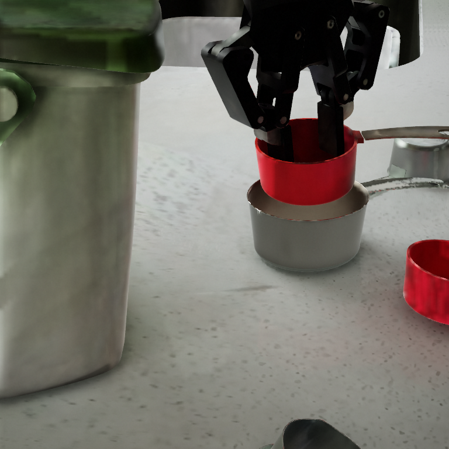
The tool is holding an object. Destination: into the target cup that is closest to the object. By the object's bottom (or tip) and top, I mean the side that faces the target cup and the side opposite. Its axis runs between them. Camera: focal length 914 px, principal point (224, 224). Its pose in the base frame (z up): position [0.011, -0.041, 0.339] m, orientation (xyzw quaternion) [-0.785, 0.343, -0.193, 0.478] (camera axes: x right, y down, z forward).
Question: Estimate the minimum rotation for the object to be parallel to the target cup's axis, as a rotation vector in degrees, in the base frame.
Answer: [0, 4, 0]
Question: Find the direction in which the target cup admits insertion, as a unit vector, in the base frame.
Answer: [0.00, 0.00, -1.00]
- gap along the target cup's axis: 8 mm
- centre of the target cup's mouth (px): (307, 194)
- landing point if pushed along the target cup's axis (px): (307, 193)
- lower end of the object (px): (307, 184)
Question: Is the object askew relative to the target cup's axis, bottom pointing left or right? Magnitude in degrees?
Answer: right, 2 degrees
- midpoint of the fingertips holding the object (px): (307, 163)
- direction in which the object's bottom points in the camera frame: [0.07, 0.85, 0.52]
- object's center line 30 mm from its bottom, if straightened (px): (308, 146)
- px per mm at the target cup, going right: 1.4
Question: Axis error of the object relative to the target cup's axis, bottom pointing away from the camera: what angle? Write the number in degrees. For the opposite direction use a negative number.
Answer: 3
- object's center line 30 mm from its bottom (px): (306, 147)
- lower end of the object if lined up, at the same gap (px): (308, 184)
